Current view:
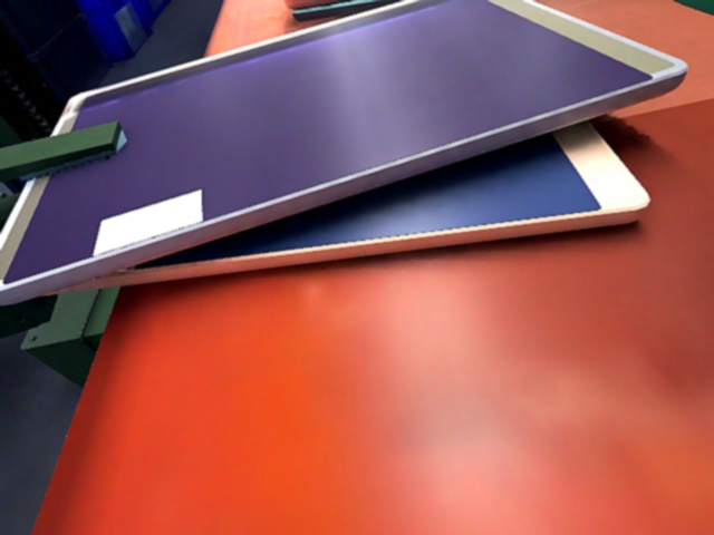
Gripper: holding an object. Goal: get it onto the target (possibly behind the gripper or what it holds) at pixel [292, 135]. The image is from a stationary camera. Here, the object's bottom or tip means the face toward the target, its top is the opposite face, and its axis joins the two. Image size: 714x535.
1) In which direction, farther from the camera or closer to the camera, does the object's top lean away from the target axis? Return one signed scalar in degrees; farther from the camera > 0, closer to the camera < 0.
0

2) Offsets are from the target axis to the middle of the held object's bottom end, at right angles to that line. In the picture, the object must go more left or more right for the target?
More left

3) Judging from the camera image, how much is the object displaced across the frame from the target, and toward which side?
16.3 mm toward the right

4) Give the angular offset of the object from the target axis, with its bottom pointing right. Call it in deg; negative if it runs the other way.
0

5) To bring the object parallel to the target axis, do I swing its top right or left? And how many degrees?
0 deg

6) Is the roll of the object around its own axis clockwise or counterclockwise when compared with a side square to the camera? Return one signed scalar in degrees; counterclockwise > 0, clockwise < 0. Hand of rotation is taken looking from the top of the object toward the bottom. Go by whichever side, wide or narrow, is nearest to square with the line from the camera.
6

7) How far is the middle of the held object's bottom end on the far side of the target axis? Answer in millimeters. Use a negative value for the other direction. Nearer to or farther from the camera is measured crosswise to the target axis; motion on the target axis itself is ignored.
8.6

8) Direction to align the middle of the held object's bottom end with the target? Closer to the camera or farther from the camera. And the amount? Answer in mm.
closer, 8.6 mm

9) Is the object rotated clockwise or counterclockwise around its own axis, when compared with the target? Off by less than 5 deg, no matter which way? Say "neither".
counterclockwise

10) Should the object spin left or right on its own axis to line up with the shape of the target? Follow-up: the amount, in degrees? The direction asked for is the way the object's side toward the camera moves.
left, 15 deg

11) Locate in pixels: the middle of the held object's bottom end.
(314, 104)

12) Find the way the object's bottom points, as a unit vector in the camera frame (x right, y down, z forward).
[0.16, 0.66, 0.74]

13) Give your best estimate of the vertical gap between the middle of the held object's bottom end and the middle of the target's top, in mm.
9.5 mm

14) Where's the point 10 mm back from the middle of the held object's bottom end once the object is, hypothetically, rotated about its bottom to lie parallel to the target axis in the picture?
(310, 87)

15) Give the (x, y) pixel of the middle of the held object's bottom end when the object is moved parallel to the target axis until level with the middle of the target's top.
(318, 120)
